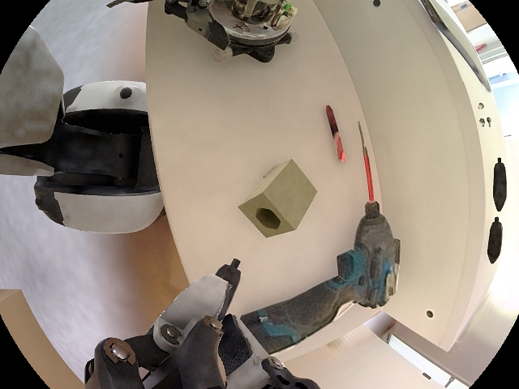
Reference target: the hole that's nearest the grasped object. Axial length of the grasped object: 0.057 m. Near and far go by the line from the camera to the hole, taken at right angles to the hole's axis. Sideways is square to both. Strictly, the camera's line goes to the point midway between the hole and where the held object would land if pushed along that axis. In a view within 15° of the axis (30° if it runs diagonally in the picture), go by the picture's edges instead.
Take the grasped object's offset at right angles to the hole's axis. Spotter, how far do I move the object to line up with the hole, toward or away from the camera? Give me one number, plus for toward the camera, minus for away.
+10.6 mm

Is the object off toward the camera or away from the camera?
away from the camera

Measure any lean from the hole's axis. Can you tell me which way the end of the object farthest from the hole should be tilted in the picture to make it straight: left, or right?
Left

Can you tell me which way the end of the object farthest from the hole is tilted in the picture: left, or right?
Right

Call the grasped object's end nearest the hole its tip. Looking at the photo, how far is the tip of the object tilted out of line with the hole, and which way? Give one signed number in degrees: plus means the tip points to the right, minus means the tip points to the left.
-10°
